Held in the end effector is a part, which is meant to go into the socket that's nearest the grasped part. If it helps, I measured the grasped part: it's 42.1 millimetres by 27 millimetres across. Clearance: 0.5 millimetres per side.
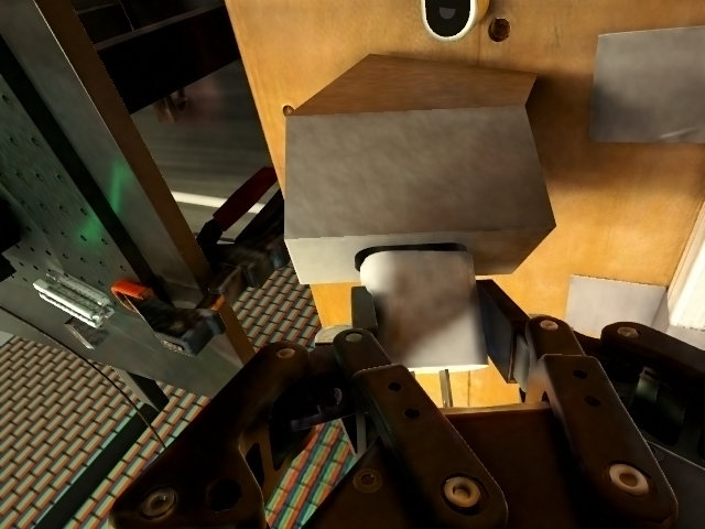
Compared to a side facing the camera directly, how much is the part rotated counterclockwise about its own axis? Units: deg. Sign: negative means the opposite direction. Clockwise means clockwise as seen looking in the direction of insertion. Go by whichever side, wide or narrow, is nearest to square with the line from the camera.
-20
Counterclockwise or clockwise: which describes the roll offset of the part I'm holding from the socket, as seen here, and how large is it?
Clockwise, 10°.
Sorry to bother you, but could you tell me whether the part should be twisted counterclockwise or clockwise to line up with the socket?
Counterclockwise
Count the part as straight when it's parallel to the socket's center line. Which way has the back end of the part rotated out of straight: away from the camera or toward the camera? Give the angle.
Away from the camera, 4°
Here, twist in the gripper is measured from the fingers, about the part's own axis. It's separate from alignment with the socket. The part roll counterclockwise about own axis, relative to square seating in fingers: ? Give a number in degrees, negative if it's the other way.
-10
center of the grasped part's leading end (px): (414, 262)
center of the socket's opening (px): (409, 259)
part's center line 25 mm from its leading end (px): (421, 325)
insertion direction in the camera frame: [-0.05, -0.92, 0.39]
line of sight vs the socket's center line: 67°
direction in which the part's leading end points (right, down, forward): [-0.06, -0.95, 0.32]
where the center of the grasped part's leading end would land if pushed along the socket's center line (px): (414, 259)
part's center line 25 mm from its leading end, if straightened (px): (422, 324)
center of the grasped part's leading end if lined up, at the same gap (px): (409, 263)
